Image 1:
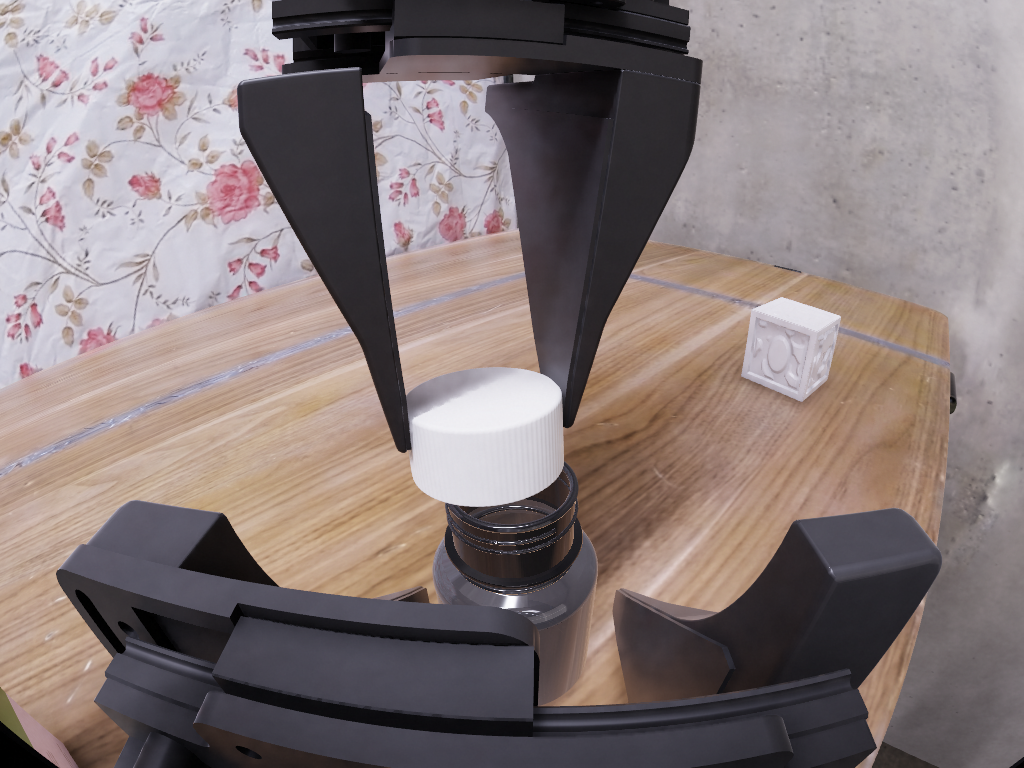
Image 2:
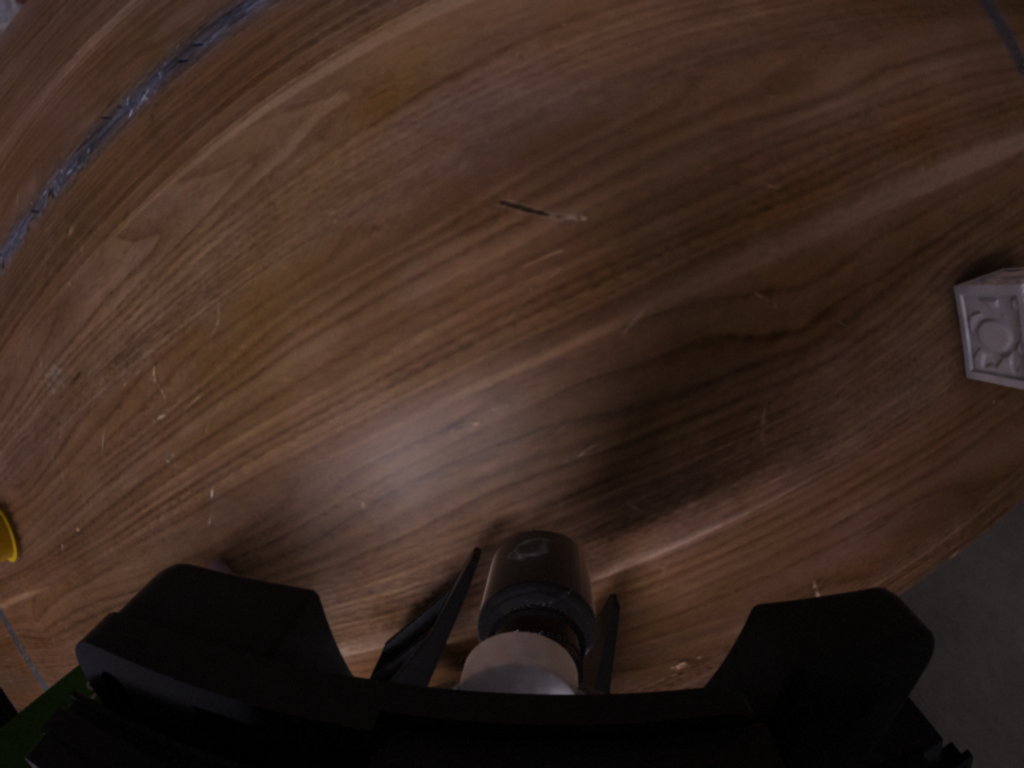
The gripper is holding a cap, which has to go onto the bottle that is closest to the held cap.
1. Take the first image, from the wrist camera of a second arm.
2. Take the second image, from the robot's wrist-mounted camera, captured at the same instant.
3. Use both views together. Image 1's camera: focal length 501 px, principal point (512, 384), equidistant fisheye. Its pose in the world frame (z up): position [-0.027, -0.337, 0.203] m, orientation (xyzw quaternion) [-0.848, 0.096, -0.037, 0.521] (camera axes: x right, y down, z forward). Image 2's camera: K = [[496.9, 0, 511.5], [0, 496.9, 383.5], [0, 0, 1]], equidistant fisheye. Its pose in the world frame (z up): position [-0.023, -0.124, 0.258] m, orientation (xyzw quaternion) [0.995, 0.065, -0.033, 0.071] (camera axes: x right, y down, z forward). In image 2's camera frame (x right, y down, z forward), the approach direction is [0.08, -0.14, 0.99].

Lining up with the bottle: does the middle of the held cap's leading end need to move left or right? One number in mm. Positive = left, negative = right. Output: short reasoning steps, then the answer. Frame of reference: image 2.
Leading end at (520, 677), bottle at (533, 679)
Gap along the axis ≈ 4.0 mm
Pushed straight on, it lands at (520, 670)
Its miss has a component of 13.6 px left
Scale that way ≈ 3.0 px/mm
Offset = 13.6 / 3.0 = 4.5 mm
Final answer: -4.5

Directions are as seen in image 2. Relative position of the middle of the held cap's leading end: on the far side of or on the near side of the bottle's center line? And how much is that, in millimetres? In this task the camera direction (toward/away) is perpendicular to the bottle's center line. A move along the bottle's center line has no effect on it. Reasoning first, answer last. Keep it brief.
Image 2: leading end at (520, 677), bottle at (533, 679)
Image 1: leading end at (487, 463), bottle at (510, 482)
Let g be the gap along the axis, d the offset away from image 2's camera, and s the offset to the right in image 2
s ≈ -4.5 mm
In image 2 it looks -0.4 mm out along the axis: 0.67 g + 0.74 d + 0.01 s = -0.4
In image 1 it looks 4.9 mm out along the axis: 0.78 g - 0.6 d + 0.16 s = 4.9
Solving: g = 4.0 mm, d = -4.1 mm
Final answer: 4.1 mm to the near side

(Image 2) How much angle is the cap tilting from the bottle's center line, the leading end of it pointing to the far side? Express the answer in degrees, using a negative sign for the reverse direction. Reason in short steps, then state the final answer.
If it were straight, the cap would be seen about 42° from end-on
It's seen about 36° from end-on
Its tail end leans 42 - 36 = 6° to the near side, so its leading end points to the far side
Final answer: 6

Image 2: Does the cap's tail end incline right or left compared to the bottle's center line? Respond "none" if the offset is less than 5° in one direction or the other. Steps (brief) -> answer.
Leading end at (520, 677)
10 mm back along its center line: (518, 695)
If it were straight, that would be at (518, 698)
The difference has a component of 0.0 px right
At about 3.25 px/mm, that's 0.0 / 3.25 = 0.0 mm
Its tail end leans asin(0.0 / 10) = 0° that way
Final answer: none

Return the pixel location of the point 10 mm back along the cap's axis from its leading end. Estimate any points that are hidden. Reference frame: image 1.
(484, 426)

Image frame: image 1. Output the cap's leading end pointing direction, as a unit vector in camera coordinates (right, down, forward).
[0.06, 0.93, 0.36]

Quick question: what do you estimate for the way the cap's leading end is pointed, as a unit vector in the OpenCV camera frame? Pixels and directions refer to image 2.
[0.07, -0.03, 1.00]

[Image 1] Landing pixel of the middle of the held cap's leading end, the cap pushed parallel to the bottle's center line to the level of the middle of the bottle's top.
(488, 476)

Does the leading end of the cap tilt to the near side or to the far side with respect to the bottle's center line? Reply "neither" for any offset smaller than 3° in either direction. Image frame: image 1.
Near side

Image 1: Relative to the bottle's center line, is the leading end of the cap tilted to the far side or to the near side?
Near side
